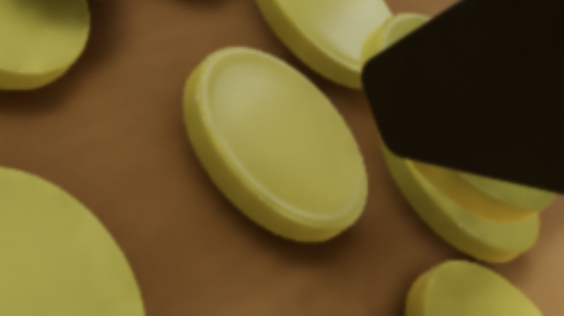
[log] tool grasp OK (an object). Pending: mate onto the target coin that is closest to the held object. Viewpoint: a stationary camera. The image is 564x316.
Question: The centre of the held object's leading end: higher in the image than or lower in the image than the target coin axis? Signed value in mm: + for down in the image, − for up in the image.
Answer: 10.9

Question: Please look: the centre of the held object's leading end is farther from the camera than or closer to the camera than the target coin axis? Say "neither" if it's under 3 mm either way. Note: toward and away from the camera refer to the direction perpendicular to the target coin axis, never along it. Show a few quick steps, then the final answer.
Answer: Leading end at (448, 121), target coin at (285, 132)
Gap along the axis ≈ 16.5 mm
Pushed straight on, it lands at (355, 186)
Its miss has a component of 20.3 px farther from the camera
Scale that way ≈ 4.17 px/mm
Offset = 20.3 / 4.17 = 4.9 mm
So: Farther

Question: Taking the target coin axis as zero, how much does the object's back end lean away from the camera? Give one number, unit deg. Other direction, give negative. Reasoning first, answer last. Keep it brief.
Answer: Leading end at (448, 121)
10 mm back along its center line: (511, 76)
If it were straight, that would be at (512, 76)
The difference has a component of 0.1 px closer to the camera
At about 3.55 px/mm, that's 0.1 / 3.55 = 0.0 mm
Its back end leans asin(0.0 / 10) = 0° that way
So: 0
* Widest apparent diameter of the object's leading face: 242 px
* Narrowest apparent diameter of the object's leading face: 109 px
